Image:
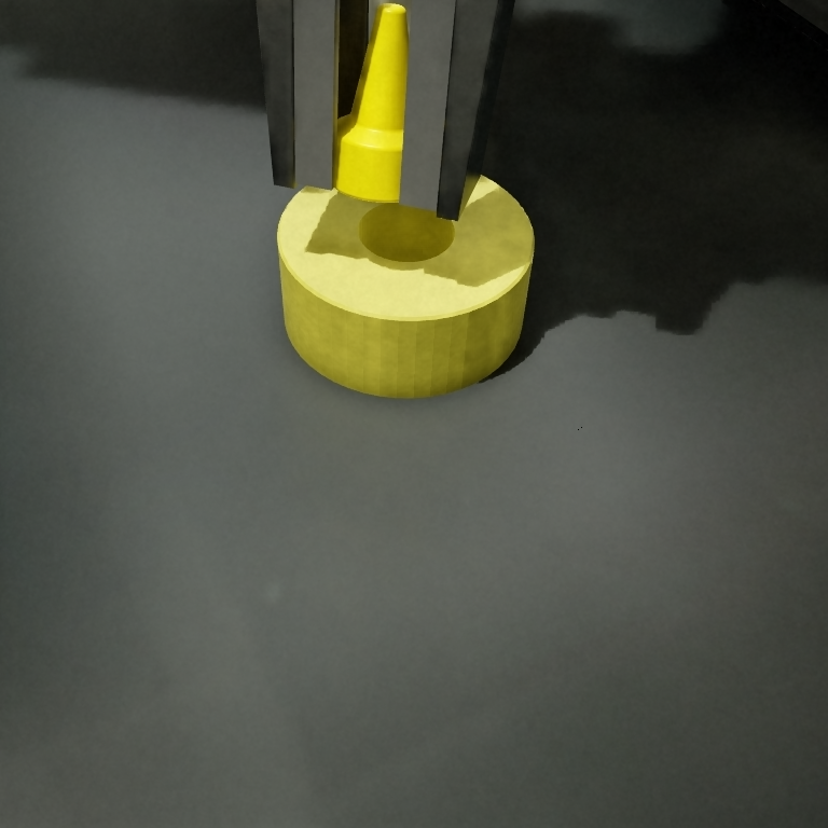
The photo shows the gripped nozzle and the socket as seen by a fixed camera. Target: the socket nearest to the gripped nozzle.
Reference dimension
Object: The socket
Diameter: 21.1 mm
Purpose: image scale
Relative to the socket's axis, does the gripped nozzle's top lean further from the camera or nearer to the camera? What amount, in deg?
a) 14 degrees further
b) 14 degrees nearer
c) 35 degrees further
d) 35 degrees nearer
a

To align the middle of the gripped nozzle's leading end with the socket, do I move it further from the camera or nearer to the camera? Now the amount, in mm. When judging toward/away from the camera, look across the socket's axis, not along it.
6.6 mm further

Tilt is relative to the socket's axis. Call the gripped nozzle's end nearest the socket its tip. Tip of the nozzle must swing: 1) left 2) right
2
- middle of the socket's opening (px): (406, 230)
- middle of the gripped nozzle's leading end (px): (378, 184)
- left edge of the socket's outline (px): (357, 229)
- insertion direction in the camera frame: [-0.03, 0.66, 0.75]
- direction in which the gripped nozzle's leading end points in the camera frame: [-0.09, 0.82, 0.57]
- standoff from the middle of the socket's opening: 16.6 mm
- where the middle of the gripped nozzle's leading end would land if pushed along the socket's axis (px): (378, 249)
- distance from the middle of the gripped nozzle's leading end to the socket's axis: 8.9 mm
